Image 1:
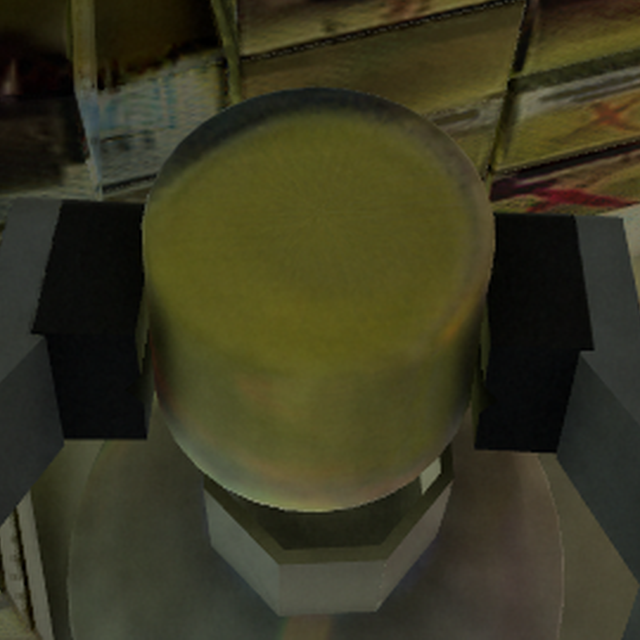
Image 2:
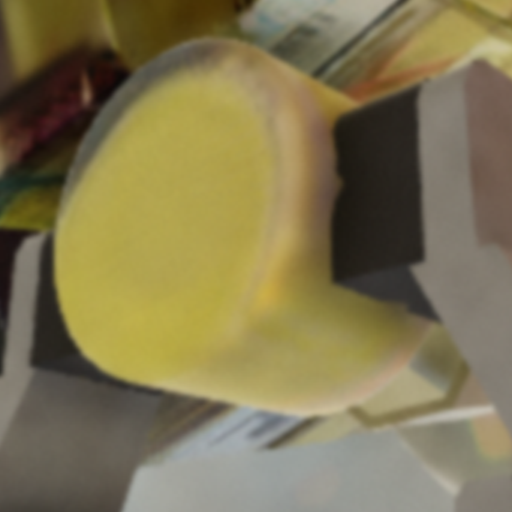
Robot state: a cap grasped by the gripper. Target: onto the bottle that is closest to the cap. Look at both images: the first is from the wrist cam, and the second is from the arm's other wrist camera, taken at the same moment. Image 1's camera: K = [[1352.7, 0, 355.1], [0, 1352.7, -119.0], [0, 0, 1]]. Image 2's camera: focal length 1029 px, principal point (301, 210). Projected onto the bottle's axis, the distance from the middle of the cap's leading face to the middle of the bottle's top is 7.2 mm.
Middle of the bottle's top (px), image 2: (383, 305)
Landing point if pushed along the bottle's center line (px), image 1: (312, 385)

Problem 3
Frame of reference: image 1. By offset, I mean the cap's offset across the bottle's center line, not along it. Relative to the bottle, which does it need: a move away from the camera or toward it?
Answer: toward

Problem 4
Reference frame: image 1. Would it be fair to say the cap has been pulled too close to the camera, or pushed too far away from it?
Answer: pushed
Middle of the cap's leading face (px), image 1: (314, 359)

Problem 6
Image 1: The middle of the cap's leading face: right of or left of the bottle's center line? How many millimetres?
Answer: Left, 1.9 mm
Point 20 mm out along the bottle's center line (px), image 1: (332, 358)
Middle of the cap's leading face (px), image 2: (327, 263)
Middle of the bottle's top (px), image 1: (327, 430)
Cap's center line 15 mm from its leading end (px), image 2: (233, 228)
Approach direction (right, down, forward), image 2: [0.62, 0.10, 0.78]
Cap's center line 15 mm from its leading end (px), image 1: (316, 274)
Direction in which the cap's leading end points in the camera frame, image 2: [0.64, 0.27, 0.72]

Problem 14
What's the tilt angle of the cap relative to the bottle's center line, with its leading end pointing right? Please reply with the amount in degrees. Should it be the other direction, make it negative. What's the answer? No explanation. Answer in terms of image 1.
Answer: 0.7
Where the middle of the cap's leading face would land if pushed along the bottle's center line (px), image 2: (364, 266)

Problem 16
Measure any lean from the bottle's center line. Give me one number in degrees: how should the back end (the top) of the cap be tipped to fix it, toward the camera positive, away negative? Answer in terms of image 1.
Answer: +10.5°

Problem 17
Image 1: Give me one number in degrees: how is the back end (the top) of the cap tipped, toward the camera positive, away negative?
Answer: -10.5°
